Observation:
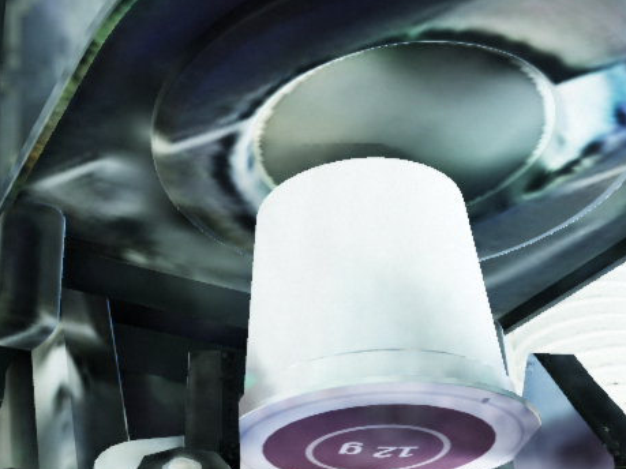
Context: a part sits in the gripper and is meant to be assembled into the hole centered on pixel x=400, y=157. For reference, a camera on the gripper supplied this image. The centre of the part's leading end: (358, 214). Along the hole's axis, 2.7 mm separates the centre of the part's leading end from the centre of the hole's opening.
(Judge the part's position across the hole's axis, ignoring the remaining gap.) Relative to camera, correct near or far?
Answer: Near

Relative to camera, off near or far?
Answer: Far

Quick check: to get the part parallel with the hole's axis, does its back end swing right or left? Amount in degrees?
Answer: 0.2 degrees right
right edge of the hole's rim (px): (569, 135)
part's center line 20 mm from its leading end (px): (366, 313)
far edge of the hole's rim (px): (406, 241)
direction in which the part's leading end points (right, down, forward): [0.00, -0.90, 0.44]
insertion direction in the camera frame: [0.00, -0.89, 0.45]
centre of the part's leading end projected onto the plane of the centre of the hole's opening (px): (357, 201)
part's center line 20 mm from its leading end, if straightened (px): (367, 312)
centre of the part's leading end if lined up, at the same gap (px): (402, 170)
